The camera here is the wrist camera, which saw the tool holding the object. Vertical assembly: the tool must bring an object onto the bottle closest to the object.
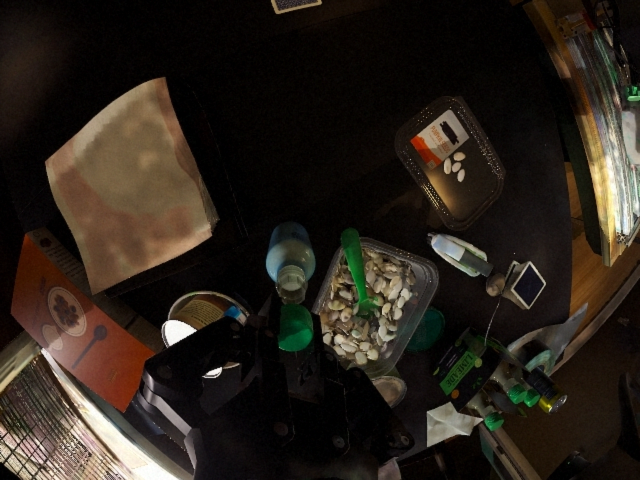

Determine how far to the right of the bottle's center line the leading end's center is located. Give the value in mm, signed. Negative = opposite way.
-0.9
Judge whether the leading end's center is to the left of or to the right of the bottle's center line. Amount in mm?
left, 0.9 mm
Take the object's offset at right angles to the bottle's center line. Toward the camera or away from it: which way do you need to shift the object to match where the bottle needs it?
Toward
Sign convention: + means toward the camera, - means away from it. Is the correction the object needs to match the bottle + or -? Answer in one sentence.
The correction is +.
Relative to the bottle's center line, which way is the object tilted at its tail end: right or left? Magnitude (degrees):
left, 0.3°
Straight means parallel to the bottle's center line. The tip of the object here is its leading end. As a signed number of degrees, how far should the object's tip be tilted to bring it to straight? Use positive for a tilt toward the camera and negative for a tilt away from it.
-4.6°
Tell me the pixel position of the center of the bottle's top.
[292, 294]
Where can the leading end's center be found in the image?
[291, 319]
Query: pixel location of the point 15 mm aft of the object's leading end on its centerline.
[292, 333]
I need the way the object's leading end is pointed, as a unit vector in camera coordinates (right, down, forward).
[-0.11, -0.33, 0.94]
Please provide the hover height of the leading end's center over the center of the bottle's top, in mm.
29.4 mm
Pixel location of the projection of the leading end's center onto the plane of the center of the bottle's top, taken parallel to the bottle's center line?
[291, 299]
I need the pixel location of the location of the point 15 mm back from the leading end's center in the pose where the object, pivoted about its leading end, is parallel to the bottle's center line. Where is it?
[292, 331]
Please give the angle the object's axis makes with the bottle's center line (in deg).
4.6°
